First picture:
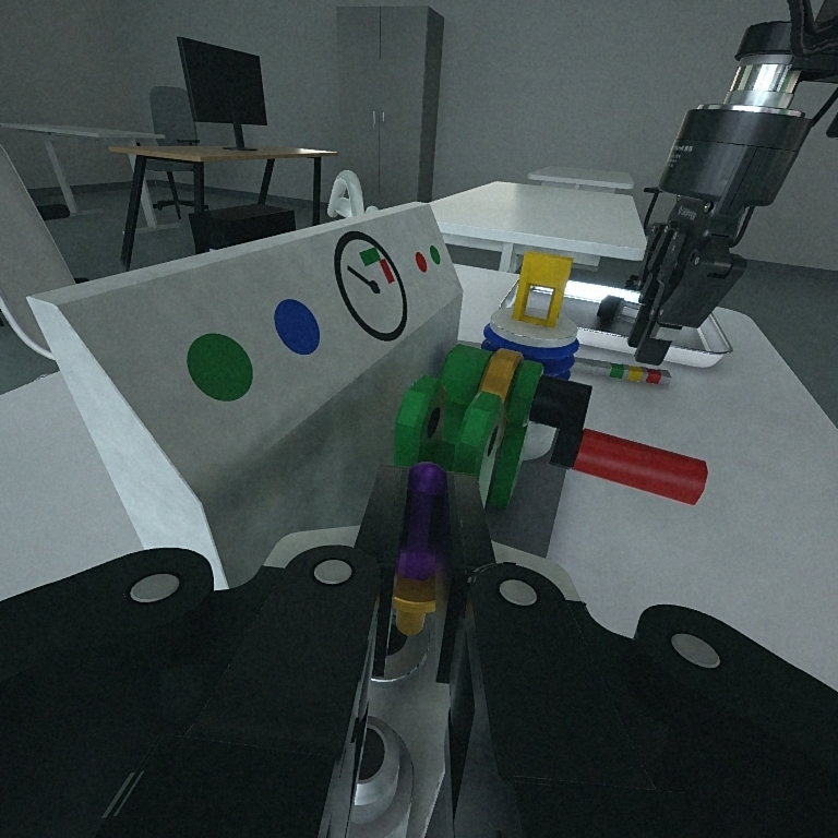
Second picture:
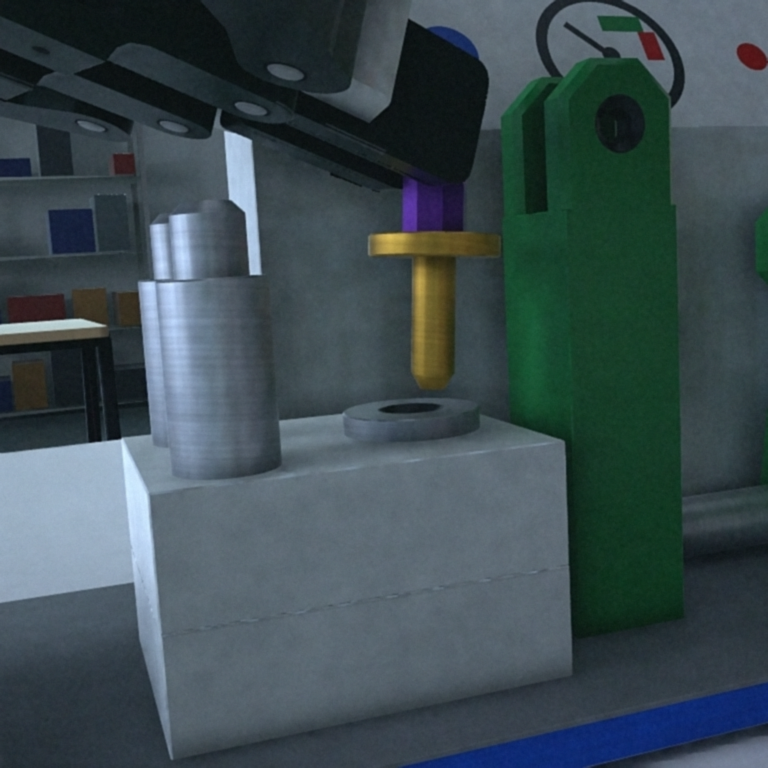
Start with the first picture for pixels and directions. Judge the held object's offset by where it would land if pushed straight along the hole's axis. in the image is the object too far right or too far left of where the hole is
too far right
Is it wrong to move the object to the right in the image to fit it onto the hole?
Yes
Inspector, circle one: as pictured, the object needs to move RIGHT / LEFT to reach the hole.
Left
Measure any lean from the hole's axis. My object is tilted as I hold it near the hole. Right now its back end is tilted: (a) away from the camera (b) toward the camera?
a
